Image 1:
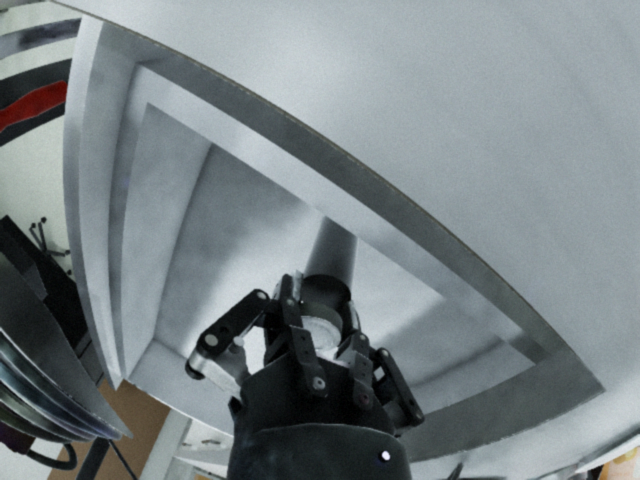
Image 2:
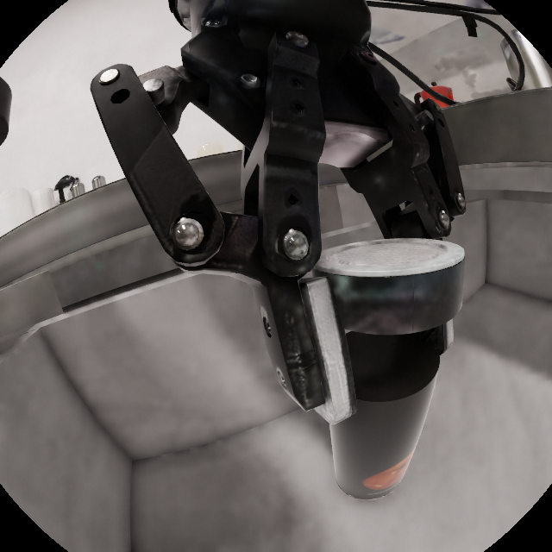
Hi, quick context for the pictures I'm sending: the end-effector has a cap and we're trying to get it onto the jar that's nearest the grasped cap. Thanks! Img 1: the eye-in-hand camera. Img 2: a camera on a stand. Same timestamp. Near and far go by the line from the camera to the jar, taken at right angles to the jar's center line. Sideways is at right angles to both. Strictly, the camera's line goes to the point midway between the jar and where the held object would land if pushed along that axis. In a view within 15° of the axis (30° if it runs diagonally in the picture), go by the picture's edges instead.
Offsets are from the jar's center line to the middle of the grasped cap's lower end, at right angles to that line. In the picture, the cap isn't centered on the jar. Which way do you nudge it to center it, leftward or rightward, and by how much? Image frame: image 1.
Rightward, 3.0 mm

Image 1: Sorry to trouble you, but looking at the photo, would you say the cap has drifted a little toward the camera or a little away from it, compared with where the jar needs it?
away

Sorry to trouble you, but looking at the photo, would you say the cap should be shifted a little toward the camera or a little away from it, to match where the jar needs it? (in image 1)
toward

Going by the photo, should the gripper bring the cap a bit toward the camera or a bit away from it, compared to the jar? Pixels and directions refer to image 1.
A bit toward the camera, 3.9 mm.

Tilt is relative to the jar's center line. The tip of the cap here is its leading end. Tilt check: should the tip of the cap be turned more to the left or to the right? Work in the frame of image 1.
right
